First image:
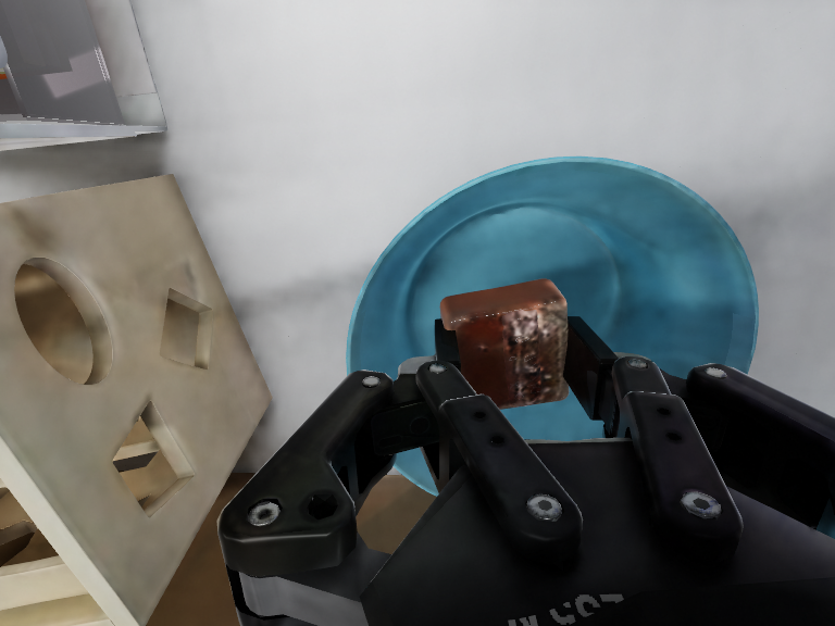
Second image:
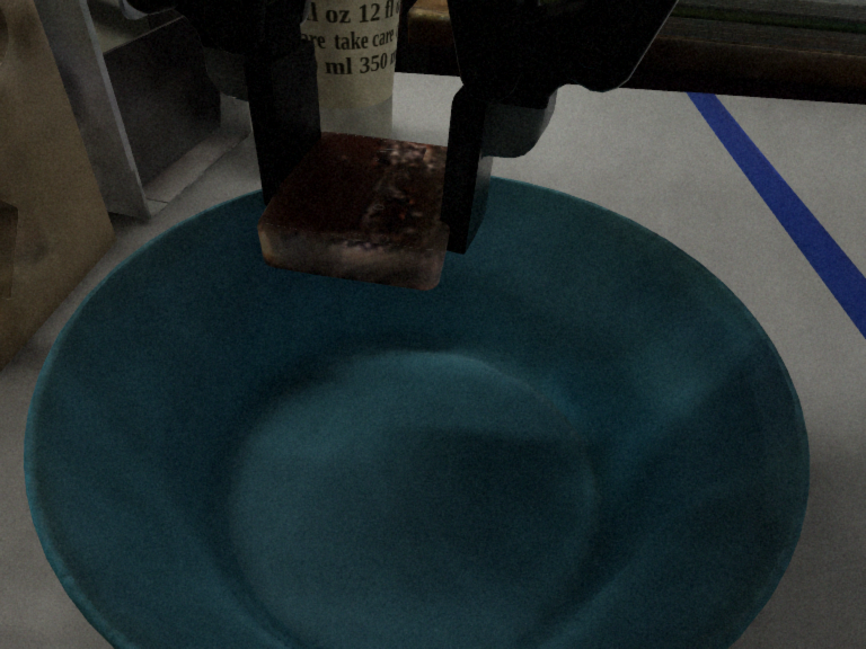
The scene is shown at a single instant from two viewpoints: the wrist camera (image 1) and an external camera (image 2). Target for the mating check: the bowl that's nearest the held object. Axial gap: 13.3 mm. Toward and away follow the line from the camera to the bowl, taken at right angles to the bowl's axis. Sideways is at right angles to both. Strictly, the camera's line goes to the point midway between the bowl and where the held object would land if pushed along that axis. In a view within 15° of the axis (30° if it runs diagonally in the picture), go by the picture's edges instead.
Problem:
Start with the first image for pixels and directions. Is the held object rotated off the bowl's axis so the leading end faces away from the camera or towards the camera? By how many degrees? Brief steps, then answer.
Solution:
Leading end at (499, 338)
10 mm back along its center line: (503, 351)
If it were straight, that would be at (503, 350)
The difference has a component of 1.2 px away from the camera
At about 2.37 px/mm, that's 1.2 / 2.37 = 0.5 mm
Its rear end leans asin(0.5 / 10) = 3° that way, so its leading end points towards the camera
So: Towards, 3°
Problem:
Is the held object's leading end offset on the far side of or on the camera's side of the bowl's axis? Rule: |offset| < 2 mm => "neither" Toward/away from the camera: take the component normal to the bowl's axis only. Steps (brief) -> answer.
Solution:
The first image: leading end at (499, 338), bowl at (546, 367)
The second image: leading end at (369, 227), bowl at (427, 333)
Let g be the gap along the axis, d the offset away from the first image's camera, and s the offset to the right in the first image
s ≈ -12.9 mm
In the first image it looks -17.7 mm out along the axis: 0.54 g + 0.84 d + 0.05 s = -17.7
In the second image it looks 27.7 mm out along the axis: 0.74 g - 0.67 d + 0.11 s = 27.7
Solving: g = 13.3 mm, d = -28.8 mm
So: Camera's side
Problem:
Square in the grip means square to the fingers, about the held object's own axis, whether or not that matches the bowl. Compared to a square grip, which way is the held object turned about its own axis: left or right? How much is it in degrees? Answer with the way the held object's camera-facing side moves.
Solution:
Left, 9°
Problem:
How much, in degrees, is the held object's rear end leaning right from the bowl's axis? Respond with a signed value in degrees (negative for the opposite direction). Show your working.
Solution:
Leading end at (499, 338)
10 mm back along its center line: (503, 351)
If it were straight, that would be at (503, 350)
The difference has a component of 0.5 px left
At about 2.7 px/mm, that's 0.5 / 2.7 = 0.2 mm
Its rear end leans asin(0.2 / 10) = 1° that way, so its leading end points right
So: -1
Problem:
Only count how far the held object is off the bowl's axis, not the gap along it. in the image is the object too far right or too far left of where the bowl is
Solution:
too far left
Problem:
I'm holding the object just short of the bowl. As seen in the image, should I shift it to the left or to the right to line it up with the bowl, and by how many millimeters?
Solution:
To the right, 12.9 mm
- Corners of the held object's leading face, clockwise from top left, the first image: (434, 295), (553, 275), (558, 379), (452, 394)
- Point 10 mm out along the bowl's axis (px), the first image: (553, 379)
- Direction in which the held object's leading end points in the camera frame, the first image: [0.00, -0.43, 0.90]
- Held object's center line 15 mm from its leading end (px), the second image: (367, 177)
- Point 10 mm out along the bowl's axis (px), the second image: (429, 303)
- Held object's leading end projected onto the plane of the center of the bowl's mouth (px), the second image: (370, 267)
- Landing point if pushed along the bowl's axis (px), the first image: (494, 325)
